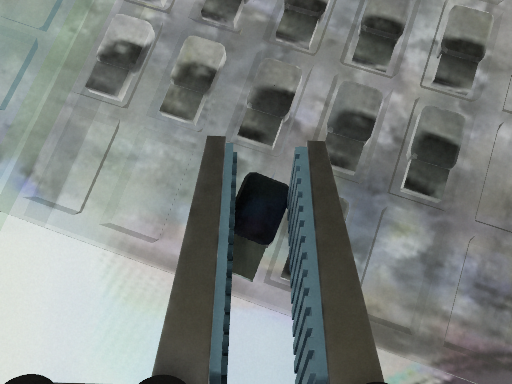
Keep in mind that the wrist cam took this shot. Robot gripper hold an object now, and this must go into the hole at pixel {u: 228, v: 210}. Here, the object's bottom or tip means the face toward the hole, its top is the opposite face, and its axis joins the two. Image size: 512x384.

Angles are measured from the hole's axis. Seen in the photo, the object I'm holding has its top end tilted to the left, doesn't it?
No
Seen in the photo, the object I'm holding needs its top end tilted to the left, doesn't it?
Yes
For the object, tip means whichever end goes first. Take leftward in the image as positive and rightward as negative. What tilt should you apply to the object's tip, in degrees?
-5°
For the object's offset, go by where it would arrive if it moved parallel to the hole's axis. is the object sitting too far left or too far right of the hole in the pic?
too far right
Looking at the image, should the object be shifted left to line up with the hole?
Yes
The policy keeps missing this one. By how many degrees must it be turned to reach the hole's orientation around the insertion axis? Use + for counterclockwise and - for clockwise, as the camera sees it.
2°
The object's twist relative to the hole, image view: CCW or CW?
CW
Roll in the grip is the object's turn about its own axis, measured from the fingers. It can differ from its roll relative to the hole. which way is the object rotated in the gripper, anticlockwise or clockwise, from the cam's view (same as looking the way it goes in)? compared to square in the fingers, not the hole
clockwise
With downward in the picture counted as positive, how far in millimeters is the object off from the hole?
+7.0 mm
